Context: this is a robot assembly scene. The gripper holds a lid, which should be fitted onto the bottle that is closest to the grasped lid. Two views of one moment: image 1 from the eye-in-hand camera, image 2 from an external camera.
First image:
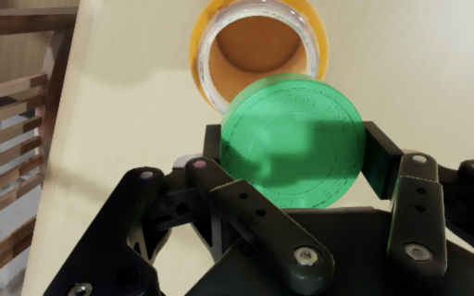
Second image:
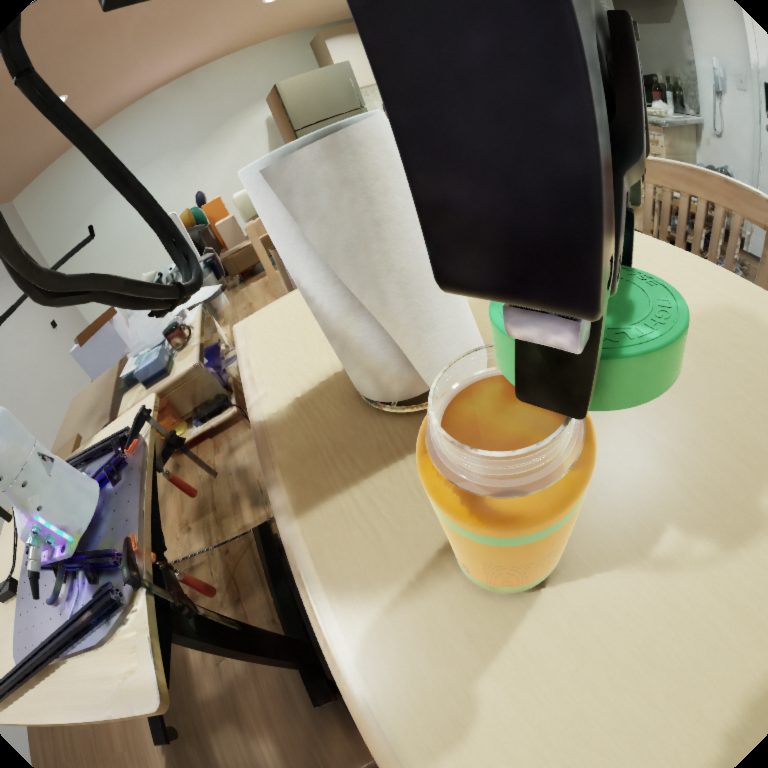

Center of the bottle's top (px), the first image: (256, 73)
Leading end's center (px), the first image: (285, 141)
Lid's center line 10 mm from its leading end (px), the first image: (289, 148)
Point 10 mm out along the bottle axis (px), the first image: (256, 78)
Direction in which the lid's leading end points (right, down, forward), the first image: [-0.05, -0.37, 0.93]
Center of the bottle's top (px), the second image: (502, 390)
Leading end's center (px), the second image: (589, 343)
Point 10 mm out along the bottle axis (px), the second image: (500, 372)
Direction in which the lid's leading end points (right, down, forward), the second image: [0.29, 0.78, 0.55]
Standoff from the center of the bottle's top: 21.0 mm
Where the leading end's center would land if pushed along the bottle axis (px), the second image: (584, 384)
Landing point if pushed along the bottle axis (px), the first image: (282, 126)
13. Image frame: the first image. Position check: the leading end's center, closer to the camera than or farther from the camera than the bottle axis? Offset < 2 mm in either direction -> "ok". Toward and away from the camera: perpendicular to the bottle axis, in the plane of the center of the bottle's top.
Farther
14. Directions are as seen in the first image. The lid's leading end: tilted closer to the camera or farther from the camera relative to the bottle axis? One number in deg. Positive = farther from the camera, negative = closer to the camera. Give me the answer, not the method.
4
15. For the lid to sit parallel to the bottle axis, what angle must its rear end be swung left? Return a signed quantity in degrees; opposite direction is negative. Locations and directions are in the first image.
7
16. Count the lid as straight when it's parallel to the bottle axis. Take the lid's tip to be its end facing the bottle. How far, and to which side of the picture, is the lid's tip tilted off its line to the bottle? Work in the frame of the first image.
7° to the left
